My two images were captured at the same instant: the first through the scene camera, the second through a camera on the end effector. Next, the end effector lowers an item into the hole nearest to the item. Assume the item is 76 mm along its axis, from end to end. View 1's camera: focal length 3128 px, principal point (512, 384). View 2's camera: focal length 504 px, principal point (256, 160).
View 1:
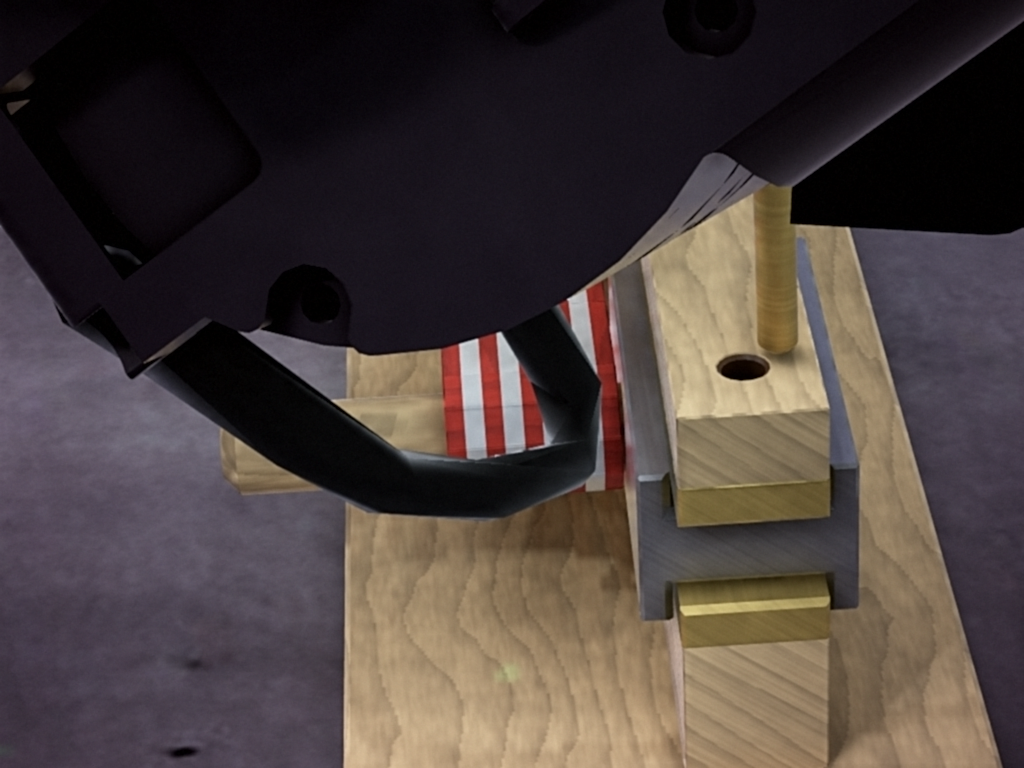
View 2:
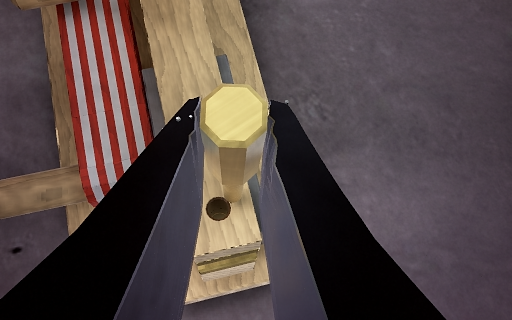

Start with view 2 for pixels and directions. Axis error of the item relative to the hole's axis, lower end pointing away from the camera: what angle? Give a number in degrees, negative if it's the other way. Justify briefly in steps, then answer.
Lower end at (232, 193)
50 mm back along its center line: (233, 152)
If it were straight, that would be at (233, 130)
The difference has a component of 21.9 px towards the camera
At about 4.2 px/mm, that's 21.9 / 4.2 = 5.2 mm
Its top leans asin(5.2 / 50) = 6° that way, so its lower end points away from the camera
So: 6
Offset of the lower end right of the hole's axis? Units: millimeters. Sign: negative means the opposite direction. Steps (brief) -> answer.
Lower end at (232, 193), hole at (218, 208)
Gap along the axis ≈ 0.8 mm
Pushed straight in, it lands at (232, 194)
Its miss has a component of 15.0 px right
Scale that way ≈ 3.18 px/mm
Offset = 15.0 / 3.18 = 4.7 mm
So: 4.7
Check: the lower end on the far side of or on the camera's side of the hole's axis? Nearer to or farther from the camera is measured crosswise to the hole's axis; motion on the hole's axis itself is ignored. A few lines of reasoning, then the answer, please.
View 2: lower end at (232, 193), hole at (218, 208)
View 1: lower end at (777, 347), hole at (743, 366)
Let g be the gap along the axis, d the offset away from view 2's camera, and s the offset to the right in view 2
s ≈ 4.7 mm
In view 2 it looks 4.1 mm out along the axis: 0.25 g + 0.97 d - 0.06 s = 4.1
In view 1 it looks 2.7 mm out along the axis: 0.86 g + 0.51 d - 0.05 s = 2.7
Solving: g = 0.9 mm, d = 4.3 mm
So: Far side
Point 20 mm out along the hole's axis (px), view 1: (741, 245)
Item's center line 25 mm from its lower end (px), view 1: (774, 204)
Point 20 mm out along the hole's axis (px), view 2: (216, 190)
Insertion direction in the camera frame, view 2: [-0.05, 0.34, 0.94]
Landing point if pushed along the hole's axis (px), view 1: (777, 351)
